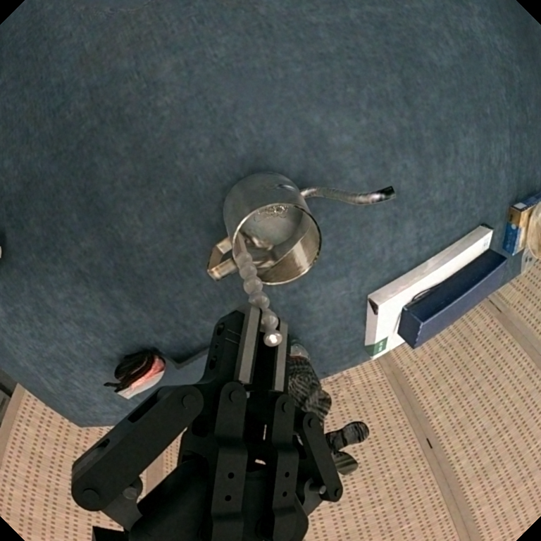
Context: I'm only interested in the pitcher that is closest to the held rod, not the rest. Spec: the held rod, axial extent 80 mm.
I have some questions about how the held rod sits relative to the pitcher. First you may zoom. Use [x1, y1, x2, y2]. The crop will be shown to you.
[140, 110, 370, 340]
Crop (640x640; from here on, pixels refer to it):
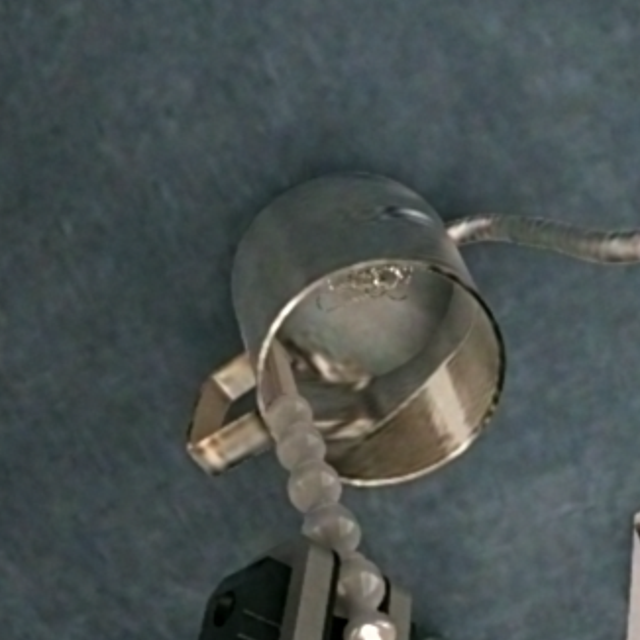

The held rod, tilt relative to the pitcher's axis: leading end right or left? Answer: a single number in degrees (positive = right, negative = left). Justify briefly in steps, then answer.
Leading end at (288, 412)
50 mm back along its center line: (332, 531)
If it were straight, that would be at (305, 543)
The difference has a component of 29.1 px right
At about 5.28 px/mm, that's 29.1 / 5.28 = 5.5 mm
Its rear end leans asin(5.5 / 50) = 6° that way, so its leading end points left
Final answer: -6

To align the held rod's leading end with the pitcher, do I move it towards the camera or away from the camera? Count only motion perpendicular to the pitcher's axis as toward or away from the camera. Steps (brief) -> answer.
Leading end at (288, 412), pitcher at (384, 380)
Gap along the axis ≈ 1.0 mm
Pushed straight in, it lands at (288, 410)
Its miss has a component of 5.6 px away from the camera
Scale that way ≈ 3.5 px/mm
Offset = 5.6 / 3.5 = 1.6 mm
Final answer: Towards

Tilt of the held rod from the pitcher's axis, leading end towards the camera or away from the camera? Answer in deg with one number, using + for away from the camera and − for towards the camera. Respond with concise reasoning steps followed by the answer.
If it were straight, the held rod would be seen about 30° from end-on
It's seen about 29° from end-on
Its rear end leans 30 - 29 = 1° towards the camera, so its leading end points away from the camera
Final answer: +1

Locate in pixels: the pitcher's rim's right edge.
(500, 353)

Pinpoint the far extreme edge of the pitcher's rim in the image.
(403, 476)

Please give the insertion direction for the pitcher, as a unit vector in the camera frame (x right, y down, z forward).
[-0.15, -0.54, 0.83]

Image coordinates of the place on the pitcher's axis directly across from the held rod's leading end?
(385, 382)
